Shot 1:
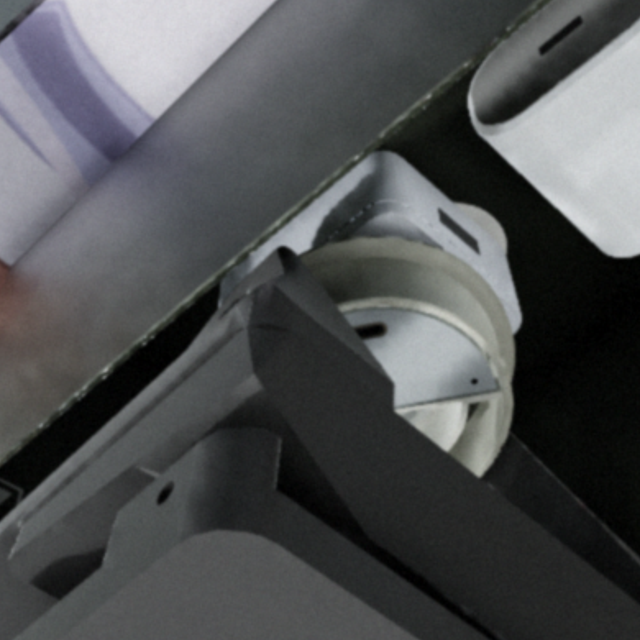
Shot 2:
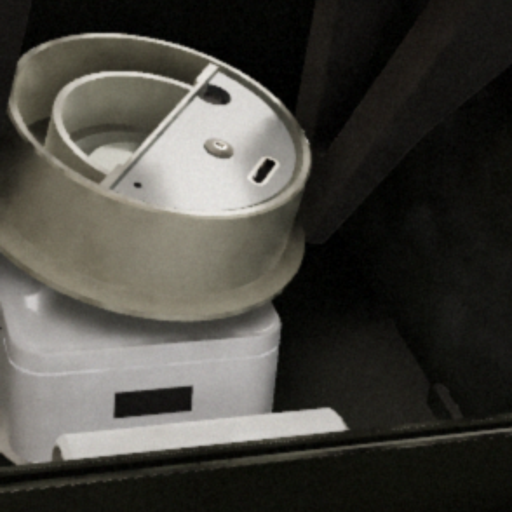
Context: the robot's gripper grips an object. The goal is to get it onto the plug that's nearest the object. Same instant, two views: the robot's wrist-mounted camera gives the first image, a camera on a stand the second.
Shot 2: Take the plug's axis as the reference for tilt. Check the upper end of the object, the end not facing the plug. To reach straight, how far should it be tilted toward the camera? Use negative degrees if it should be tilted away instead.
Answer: -7°
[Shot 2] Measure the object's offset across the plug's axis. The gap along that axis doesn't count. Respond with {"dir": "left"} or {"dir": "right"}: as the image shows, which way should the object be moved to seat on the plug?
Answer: {"dir": "left"}
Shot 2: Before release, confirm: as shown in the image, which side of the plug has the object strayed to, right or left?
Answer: Right
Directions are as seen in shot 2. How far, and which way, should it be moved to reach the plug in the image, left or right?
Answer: 2.3 mm left
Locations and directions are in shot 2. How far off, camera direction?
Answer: 1.7 mm too close to the camera.
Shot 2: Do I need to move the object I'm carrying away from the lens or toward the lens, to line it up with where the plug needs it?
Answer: I need to move it away from the lens.
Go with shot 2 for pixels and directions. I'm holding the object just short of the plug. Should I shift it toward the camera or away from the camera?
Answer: I should shift it away from the camera.
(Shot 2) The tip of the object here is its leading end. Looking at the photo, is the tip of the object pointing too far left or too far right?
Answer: It's pointing too far left.
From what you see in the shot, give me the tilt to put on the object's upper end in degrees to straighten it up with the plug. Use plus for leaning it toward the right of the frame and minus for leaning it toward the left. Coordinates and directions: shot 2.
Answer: -10°
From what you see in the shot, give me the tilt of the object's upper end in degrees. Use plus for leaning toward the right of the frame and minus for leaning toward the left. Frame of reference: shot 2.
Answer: 10°
